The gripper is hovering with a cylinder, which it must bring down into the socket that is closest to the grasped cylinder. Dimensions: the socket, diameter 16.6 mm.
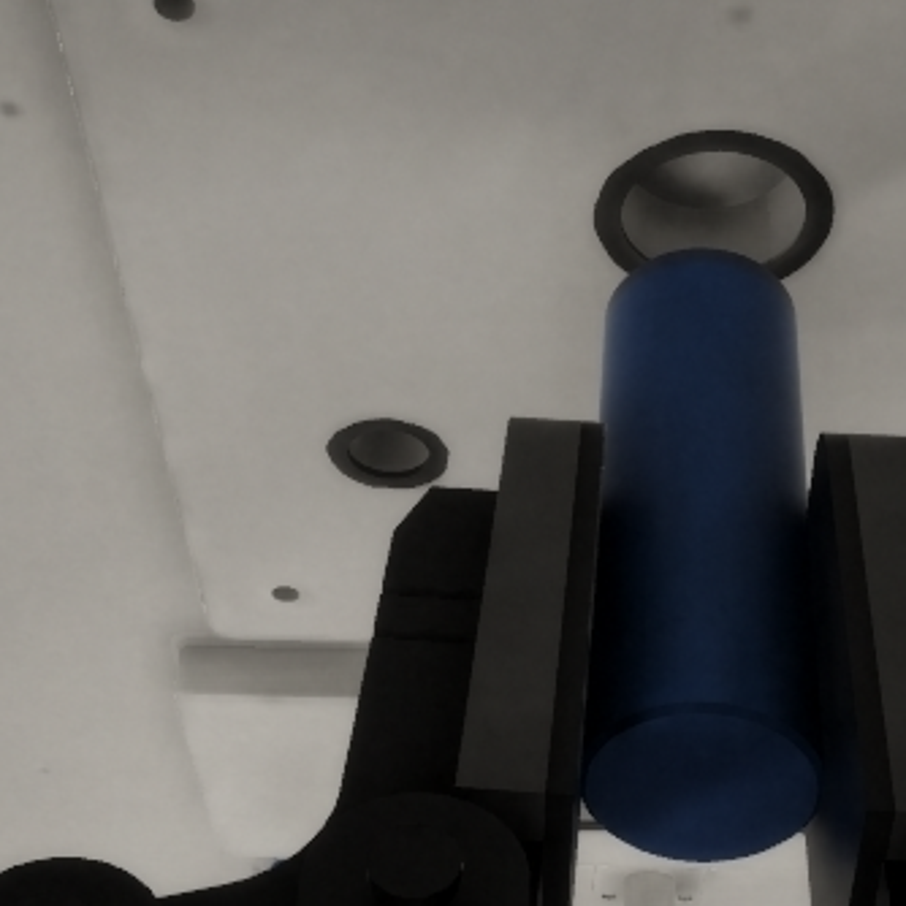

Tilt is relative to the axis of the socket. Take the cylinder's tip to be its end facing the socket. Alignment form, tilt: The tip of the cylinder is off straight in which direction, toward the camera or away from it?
The tip is off straight by 13° away from the camera.

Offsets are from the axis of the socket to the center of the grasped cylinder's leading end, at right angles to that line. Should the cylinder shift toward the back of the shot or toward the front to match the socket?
Toward the back

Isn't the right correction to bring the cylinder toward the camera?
No

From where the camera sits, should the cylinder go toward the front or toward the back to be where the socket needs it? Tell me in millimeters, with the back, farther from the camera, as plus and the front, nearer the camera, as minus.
+6 mm

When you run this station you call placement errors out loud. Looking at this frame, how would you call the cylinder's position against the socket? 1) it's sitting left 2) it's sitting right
1

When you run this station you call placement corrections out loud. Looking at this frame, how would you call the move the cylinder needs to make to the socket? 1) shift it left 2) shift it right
2

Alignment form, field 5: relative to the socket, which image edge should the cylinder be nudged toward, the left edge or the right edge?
Right edge
